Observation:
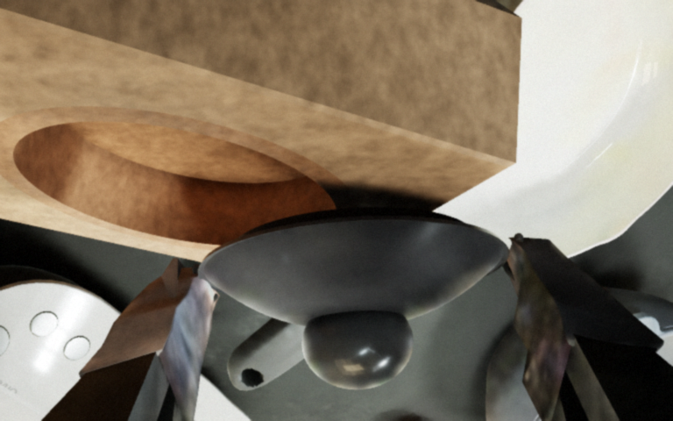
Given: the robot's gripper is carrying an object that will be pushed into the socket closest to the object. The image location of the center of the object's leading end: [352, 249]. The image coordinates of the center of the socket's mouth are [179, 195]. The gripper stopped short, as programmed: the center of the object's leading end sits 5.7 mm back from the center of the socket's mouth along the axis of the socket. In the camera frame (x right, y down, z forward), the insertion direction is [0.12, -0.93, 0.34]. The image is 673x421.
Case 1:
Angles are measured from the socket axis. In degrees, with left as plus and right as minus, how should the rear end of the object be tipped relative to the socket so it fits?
+10°
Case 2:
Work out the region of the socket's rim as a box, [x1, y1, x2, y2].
[13, 121, 336, 246]
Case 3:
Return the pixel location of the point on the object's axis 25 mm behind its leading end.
[360, 379]
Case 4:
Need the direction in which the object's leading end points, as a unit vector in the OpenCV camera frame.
[-0.06, -0.94, 0.34]
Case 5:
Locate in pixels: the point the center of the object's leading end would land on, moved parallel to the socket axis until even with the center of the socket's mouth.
[355, 221]
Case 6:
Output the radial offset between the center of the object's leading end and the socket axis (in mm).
35 mm
